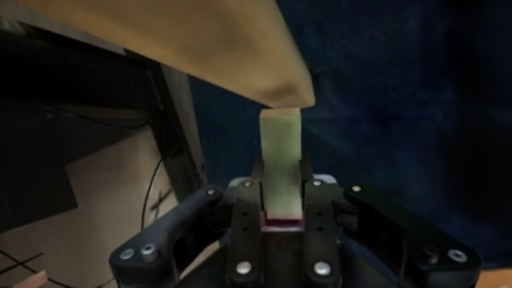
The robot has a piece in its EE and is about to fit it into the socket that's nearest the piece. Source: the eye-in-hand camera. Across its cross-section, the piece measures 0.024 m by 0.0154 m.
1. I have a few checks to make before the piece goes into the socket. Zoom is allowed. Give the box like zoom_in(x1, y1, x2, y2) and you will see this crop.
zoom_in(210, 110, 370, 270)
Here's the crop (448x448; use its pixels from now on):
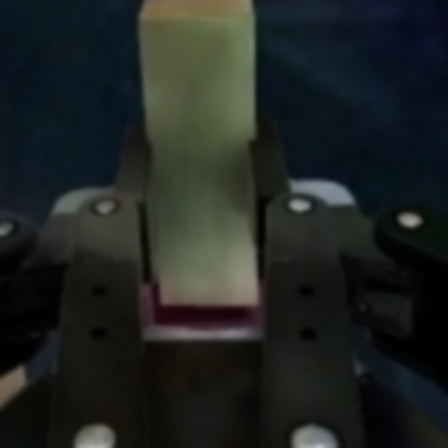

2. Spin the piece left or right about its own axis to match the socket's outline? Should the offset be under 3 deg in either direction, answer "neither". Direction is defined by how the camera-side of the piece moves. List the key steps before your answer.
Across its leading end, its midline runs from (163, 286) to (257, 286)
Matched to the socket, that would run from (163, 289) to (256, 284)
So it's rolled about 5° left
Final answer: Right

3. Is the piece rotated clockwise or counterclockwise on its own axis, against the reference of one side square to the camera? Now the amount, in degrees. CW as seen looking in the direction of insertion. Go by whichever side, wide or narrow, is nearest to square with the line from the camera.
3 deg clockwise
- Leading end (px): (209, 286)
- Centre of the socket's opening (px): (199, 301)
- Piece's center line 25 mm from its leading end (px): (205, 204)
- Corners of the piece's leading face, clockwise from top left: (165, 267), (256, 268), (258, 307), (161, 306)
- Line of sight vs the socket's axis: 50 deg
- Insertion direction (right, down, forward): [0.08, 0.91, 0.42]
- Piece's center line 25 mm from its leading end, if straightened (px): (205, 204)
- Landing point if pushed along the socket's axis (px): (210, 293)
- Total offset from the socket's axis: 3.9 mm
